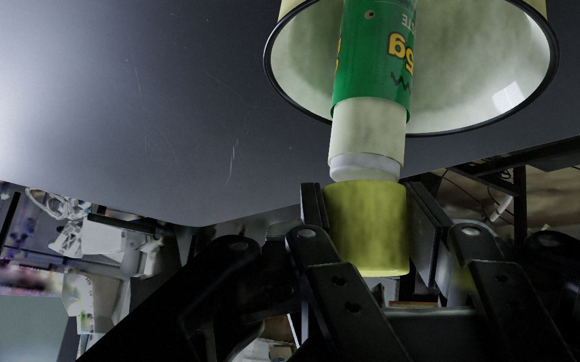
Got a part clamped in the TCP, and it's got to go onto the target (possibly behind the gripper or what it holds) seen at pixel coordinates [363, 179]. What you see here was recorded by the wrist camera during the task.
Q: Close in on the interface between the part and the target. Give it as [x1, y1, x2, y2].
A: [280, 130, 460, 310]
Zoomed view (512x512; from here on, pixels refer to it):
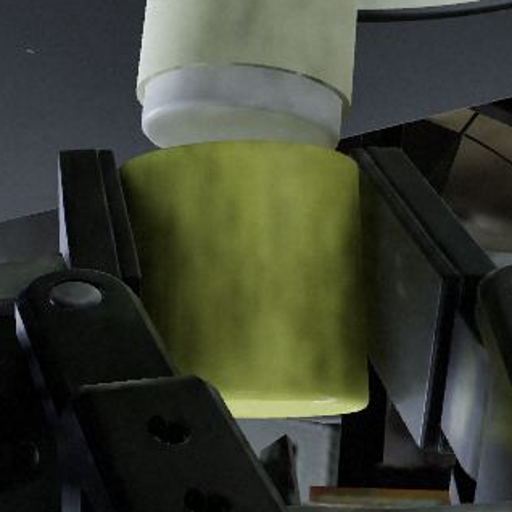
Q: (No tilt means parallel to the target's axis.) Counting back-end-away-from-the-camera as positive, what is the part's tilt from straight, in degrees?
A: 3 degrees
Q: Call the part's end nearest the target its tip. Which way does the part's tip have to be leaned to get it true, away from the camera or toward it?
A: Away
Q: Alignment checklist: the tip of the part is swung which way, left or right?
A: left
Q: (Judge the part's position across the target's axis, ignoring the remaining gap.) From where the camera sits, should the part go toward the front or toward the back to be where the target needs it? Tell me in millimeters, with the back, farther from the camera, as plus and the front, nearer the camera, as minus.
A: -2.4 mm
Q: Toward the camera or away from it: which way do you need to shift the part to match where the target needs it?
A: Toward
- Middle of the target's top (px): (238, 139)
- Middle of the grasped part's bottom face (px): (235, 171)
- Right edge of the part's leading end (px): (357, 169)
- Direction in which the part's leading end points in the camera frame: [0.01, -0.96, 0.27]
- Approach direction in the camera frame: [0.14, -0.94, 0.30]
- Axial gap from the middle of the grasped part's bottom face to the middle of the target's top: 3.5 mm
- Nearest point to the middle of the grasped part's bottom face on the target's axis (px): (235, 166)
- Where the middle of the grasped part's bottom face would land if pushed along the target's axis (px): (238, 146)
